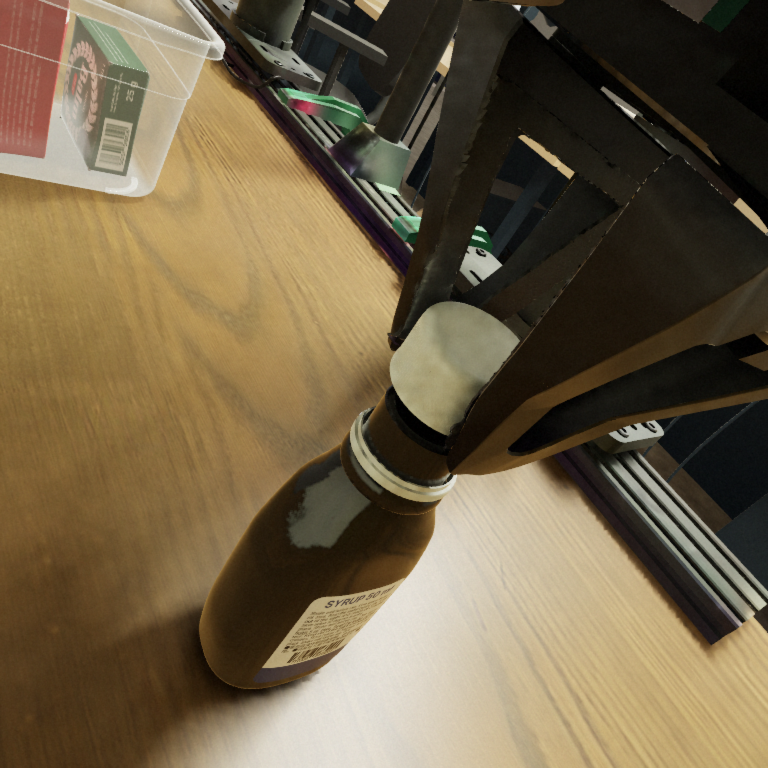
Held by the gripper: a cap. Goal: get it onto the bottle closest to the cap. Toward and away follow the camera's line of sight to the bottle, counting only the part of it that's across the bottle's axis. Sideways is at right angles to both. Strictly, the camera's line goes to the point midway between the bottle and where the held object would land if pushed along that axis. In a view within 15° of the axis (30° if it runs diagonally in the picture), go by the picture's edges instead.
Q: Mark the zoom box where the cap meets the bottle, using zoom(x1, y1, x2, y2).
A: zoom(340, 300, 540, 500)
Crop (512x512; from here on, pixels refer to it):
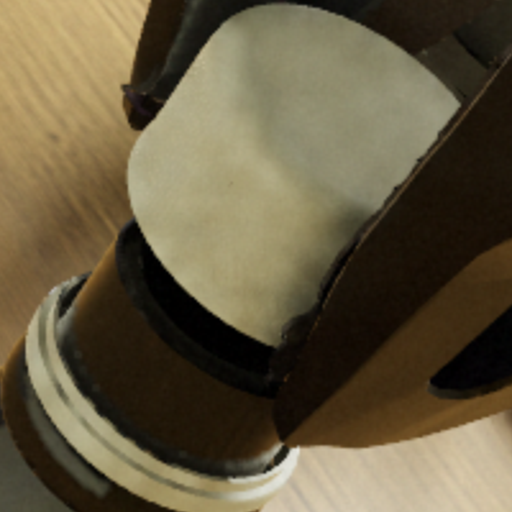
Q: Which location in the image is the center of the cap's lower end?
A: (270, 230)
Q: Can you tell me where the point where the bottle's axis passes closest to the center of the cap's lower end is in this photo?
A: (269, 248)
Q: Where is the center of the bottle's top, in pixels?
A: (233, 296)
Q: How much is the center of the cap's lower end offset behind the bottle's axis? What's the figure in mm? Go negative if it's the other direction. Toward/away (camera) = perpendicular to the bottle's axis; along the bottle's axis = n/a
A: 3
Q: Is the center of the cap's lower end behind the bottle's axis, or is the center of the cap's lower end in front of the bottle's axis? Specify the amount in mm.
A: behind, 3 mm
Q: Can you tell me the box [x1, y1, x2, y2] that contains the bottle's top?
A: [118, 204, 344, 397]
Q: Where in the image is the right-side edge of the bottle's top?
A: (341, 376)
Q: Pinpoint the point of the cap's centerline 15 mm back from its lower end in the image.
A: (356, 119)
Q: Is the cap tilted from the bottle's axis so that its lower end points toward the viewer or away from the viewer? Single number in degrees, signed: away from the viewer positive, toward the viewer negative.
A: 7.1
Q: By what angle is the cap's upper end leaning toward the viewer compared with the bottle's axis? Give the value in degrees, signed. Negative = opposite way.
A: 7.1
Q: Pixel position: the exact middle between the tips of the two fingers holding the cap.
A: (246, 281)
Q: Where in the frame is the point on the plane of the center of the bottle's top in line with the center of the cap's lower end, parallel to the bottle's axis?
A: (234, 278)
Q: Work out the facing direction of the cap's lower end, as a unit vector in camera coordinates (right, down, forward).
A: [-0.43, 0.65, 0.63]
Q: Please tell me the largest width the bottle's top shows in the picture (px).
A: 263 px
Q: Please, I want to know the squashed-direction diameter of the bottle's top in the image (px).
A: 136 px
